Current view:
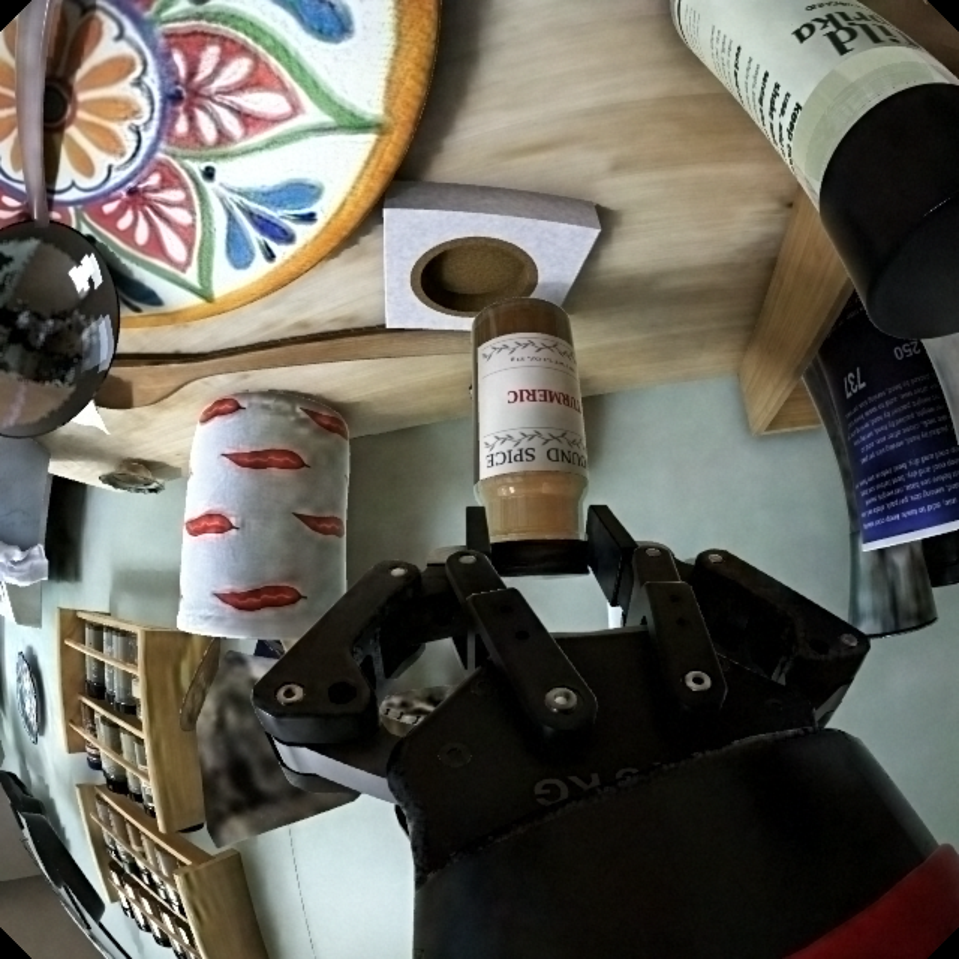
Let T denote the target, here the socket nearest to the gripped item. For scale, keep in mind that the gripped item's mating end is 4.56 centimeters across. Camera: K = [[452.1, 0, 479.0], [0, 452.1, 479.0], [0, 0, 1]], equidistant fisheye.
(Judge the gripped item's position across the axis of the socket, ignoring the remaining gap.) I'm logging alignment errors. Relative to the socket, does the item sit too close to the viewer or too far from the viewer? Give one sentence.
It sits too far from the viewer.
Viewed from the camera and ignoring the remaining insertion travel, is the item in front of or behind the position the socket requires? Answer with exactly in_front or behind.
behind
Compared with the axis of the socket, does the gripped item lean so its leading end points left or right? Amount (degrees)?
1 deg right
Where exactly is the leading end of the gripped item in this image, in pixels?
(521, 324)
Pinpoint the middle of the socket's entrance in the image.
(474, 281)
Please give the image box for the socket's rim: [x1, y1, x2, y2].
[420, 244, 528, 312]
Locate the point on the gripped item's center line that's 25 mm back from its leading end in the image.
(524, 371)
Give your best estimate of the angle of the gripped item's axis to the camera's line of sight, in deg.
56
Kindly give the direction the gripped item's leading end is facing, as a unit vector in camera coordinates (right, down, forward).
[-0.02, -0.97, 0.26]
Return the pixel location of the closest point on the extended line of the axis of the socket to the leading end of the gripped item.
(475, 303)
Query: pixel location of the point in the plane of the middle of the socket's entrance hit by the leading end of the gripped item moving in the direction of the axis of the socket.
(518, 303)
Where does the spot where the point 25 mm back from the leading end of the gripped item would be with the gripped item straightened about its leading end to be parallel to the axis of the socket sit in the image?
(525, 371)
